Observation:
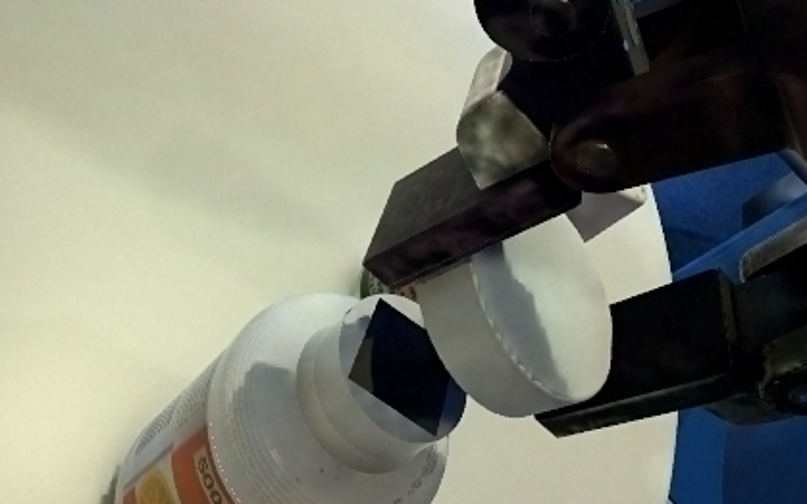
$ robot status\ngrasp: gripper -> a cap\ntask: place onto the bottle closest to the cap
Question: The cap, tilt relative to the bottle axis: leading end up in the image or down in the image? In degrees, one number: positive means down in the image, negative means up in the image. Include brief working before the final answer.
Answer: Leading end at [493, 304]
10 mm back along its center line: [538, 286]
If it were straight, that would be at [531, 277]
The difference has a component of 11.2 px down in the image
At about 5.99 px/mm, that's 11.2 / 5.99 = 1.9 mm
Its rear end leans asin(1.9 / 10) = 11° that way, so its leading end points up in the image
=> -11

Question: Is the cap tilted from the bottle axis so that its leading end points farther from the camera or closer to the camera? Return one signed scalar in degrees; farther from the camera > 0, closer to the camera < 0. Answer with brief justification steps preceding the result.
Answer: Leading end at [493, 304]
10 mm back along its center line: [538, 286]
If it were straight, that would be at [531, 277]
The difference has a component of 1.2 px farther from the camera
At about 3.25 px/mm, that's 1.2 / 3.25 = 0.4 mm
Its rear end leans asin(0.4 / 10) = 2° that way, so its leading end points closer to the camera
=> -2

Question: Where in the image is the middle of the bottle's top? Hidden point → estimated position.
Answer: [406, 364]

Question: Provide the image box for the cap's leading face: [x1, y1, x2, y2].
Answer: [414, 203, 559, 417]

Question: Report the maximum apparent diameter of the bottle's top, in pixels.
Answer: 160

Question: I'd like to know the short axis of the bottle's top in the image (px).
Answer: 114

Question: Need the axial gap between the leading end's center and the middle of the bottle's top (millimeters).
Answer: 25.1

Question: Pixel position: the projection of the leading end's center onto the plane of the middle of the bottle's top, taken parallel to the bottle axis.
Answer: [412, 361]
